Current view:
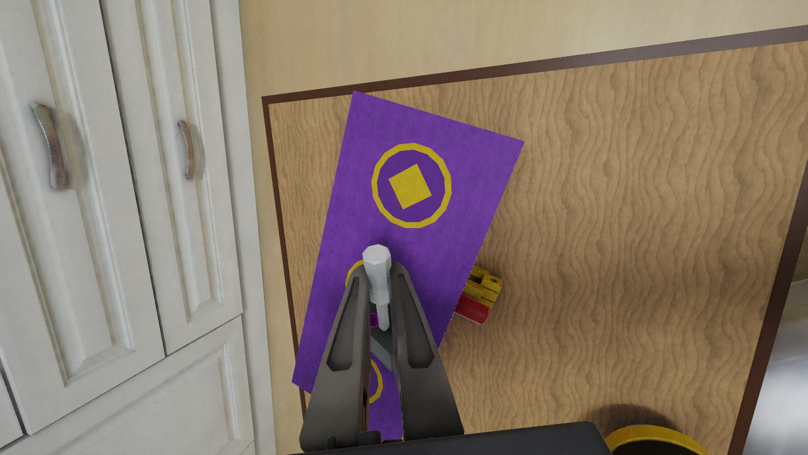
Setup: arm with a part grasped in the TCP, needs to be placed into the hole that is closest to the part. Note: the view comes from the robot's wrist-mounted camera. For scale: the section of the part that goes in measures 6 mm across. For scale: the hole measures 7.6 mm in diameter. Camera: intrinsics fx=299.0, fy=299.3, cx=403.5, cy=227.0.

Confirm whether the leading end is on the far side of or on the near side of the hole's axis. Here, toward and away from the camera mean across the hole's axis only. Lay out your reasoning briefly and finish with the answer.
Leading end at [384, 328], hole at [373, 319]
Gap along the axis ≈ 0.5 mm
Pushed straight in, it lands at [384, 329]
Its miss has a component of 10.7 px to the near side
Scale that way ≈ 1.66 px/mm
Offset = 10.7 / 1.66 = 6.4 mm
Answer: near side
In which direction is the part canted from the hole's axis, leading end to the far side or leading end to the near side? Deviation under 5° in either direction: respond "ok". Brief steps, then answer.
If it were straight, the part would be seen about 20° from end-on
It's seen about 31° from end-on
Its rear end leans 31 - 20 = 11° to the far side, so its leading end points to the near side
Answer: near side
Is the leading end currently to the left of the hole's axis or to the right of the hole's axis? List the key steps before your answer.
Leading end at [384, 328], hole at [373, 319]
Gap along the axis ≈ 0.5 mm
Pushed straight in, it lands at [384, 329]
Its miss has a component of 10.3 px right
Scale that way ≈ 1.7 px/mm
Offset = 10.3 / 1.7 = 6.1 mm
Answer: right
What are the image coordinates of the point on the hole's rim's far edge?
[372, 313]
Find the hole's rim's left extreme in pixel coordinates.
[366, 320]
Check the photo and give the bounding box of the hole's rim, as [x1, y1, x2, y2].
[366, 313, 379, 326]
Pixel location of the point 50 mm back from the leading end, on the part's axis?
[378, 271]
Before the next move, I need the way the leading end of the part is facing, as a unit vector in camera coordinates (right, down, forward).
[0.02, 0.76, 0.65]
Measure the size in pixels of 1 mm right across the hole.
1.7
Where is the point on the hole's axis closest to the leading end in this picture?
[373, 319]
